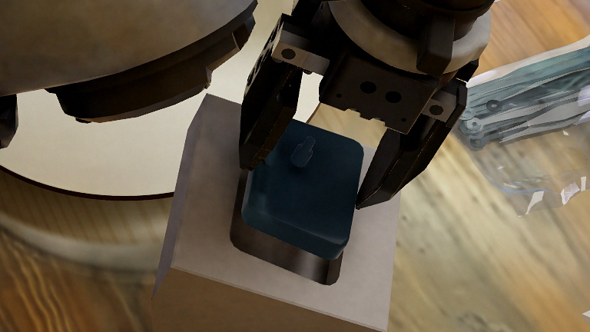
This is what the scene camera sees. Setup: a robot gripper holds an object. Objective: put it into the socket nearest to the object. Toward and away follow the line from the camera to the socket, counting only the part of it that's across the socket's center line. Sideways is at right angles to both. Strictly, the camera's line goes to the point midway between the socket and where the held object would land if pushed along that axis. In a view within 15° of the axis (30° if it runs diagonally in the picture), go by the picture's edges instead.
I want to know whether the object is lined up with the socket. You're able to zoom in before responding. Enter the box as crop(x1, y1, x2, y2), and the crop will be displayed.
crop(150, 52, 430, 332)
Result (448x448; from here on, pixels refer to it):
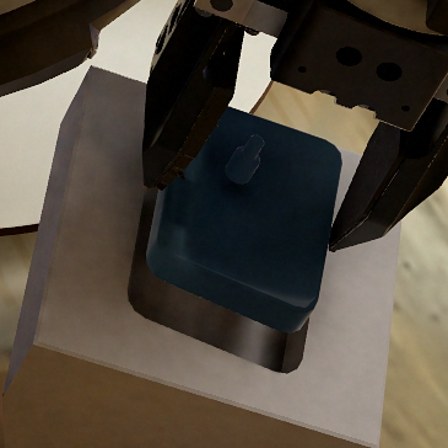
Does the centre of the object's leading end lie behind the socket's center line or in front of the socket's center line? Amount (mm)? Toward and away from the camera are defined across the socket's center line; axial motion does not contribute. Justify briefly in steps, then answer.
Leading end at (238, 224), socket at (230, 251)
Gap along the axis ≈ 7.9 mm
Pushed straight in, it lands at (228, 240)
Its miss has a component of 8.2 px away from the viewer
Scale that way ≈ 2.96 px/mm
Offset = 8.2 / 2.96 = 2.8 mm
Answer: behind, 2.8 mm
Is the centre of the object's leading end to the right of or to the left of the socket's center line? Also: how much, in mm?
left, 2.0 mm
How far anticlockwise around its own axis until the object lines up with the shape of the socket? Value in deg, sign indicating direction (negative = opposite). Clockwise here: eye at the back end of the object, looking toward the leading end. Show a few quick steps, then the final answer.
Across its leading end, its midline runs from (156, 196) to (319, 252)
Matched to the socket, that would run from (156, 198) to (319, 250)
So it's rolled about 1° clockwise
Answer: 1
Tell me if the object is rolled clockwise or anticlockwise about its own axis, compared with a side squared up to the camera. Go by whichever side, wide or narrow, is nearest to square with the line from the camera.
anticlockwise
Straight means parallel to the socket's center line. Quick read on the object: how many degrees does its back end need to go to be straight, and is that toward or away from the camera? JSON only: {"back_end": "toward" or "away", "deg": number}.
{"back_end": "toward", "deg": 3}
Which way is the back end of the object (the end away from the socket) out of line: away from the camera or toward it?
Away from the camera
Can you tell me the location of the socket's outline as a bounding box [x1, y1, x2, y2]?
[127, 132, 328, 369]
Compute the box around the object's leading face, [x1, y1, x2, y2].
[139, 112, 331, 340]
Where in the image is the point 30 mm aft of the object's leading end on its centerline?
(279, 157)
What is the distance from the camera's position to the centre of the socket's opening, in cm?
65.0 cm
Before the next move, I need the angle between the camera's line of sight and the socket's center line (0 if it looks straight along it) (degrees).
38°
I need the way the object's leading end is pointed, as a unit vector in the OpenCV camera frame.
[-0.35, 0.58, 0.74]
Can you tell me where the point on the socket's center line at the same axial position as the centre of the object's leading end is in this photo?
(240, 235)
